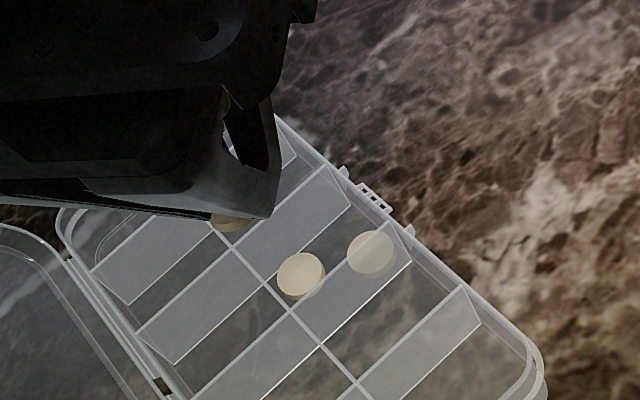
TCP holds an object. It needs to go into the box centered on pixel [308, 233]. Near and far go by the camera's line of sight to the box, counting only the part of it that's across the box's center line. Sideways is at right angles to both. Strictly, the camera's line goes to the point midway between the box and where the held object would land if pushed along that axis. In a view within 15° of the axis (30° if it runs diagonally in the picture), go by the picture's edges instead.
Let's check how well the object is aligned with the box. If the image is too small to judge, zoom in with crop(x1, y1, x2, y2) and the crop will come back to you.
crop(80, 20, 460, 400)
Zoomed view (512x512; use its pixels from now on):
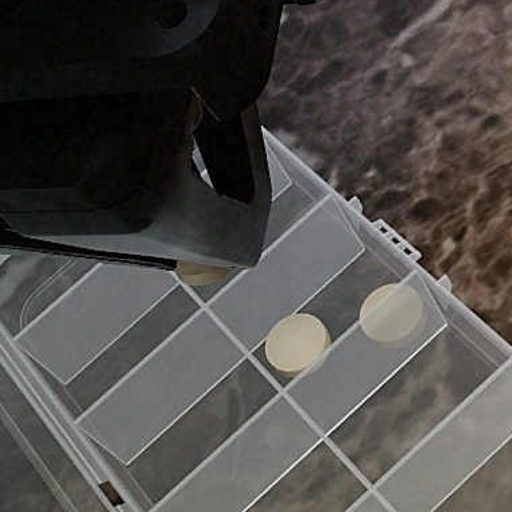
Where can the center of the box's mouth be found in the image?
x=308, y=287
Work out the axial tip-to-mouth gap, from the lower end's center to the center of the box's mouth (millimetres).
3.8 mm
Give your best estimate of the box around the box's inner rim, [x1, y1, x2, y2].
[207, 194, 414, 388]
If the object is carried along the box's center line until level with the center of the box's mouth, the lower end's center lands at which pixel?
x=219, y=277
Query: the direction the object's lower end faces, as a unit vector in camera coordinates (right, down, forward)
[0.28, 0.69, 0.66]
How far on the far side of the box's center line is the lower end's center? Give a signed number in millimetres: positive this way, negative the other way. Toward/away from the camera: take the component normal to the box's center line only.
14.3
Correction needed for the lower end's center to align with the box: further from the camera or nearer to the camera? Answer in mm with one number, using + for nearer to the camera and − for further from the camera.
14.3
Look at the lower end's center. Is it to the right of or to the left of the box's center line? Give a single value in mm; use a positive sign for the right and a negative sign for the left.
-11.3
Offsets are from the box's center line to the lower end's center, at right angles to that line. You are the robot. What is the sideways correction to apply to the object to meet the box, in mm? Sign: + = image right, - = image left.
+11.3 mm
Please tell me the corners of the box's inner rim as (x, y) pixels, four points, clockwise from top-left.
x=207, y=306, x=331, y=194, x=414, y=268, x=283, y=388
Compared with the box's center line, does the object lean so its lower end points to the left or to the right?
Left
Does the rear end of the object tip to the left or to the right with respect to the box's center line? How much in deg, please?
Right, 9°
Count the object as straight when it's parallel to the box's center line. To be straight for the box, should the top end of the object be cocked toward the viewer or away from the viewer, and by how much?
Toward the viewer, 8°
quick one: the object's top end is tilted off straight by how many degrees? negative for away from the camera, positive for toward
-8°
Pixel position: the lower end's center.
x=210, y=266
